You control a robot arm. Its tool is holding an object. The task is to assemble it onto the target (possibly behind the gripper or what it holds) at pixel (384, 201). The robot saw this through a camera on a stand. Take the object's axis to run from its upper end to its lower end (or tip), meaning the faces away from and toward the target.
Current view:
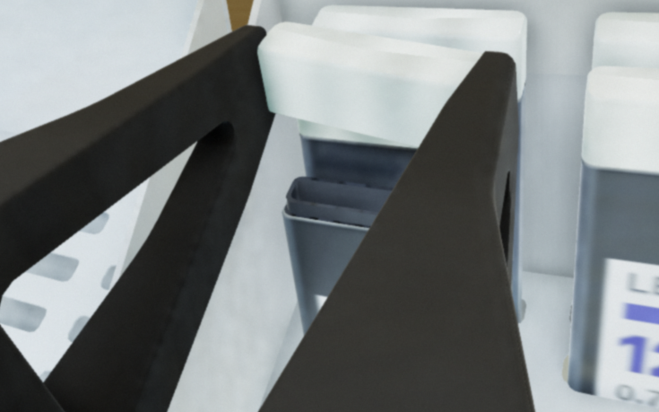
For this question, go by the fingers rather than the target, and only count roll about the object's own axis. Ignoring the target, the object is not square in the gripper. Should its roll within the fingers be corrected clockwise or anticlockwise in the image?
Anticlockwise
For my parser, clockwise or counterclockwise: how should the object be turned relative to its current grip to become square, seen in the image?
counterclockwise
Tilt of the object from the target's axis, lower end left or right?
right
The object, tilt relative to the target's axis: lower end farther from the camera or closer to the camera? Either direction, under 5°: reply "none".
none
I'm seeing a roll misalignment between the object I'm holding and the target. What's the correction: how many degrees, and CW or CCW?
12° CCW
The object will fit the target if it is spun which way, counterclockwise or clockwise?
counterclockwise
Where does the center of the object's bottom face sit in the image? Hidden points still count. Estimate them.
(373, 118)
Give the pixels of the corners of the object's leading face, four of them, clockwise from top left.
(290, 81), (497, 124), (473, 162), (263, 112)
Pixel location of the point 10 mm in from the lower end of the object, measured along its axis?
(366, 61)
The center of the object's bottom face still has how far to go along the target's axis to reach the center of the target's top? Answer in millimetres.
15.9 mm
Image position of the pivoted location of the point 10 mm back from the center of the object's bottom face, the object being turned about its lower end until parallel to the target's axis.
(368, 60)
